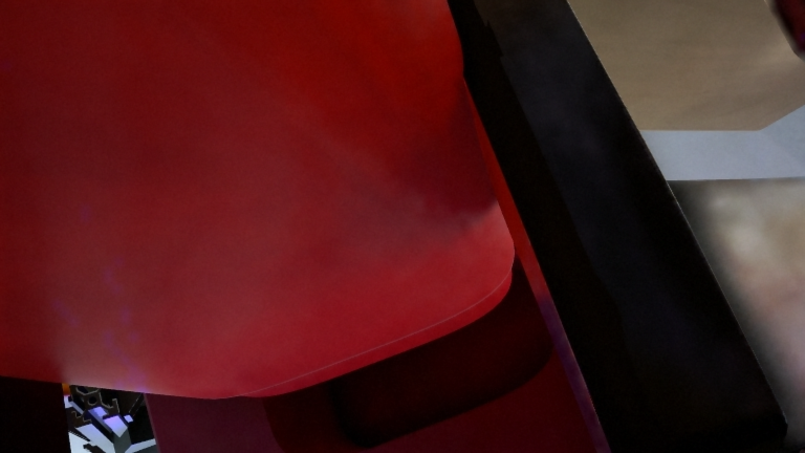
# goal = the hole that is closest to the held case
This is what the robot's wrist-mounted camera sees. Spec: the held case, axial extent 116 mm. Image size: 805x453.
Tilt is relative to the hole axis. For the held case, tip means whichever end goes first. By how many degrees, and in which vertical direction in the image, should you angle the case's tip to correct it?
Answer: 4.2° up

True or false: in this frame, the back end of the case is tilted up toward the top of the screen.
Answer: True

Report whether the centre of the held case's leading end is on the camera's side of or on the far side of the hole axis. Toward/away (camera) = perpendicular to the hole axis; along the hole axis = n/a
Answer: far side

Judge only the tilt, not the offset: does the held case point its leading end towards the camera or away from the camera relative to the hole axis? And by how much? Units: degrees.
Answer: away, 6.4°

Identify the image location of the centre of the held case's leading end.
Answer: [353, 290]

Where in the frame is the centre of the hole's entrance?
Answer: [397, 353]

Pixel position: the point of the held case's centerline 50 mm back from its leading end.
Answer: [206, 179]

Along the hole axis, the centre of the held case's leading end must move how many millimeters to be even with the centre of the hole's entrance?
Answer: 10.3 mm

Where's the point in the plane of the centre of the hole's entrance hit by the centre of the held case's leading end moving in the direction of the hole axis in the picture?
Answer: [378, 299]
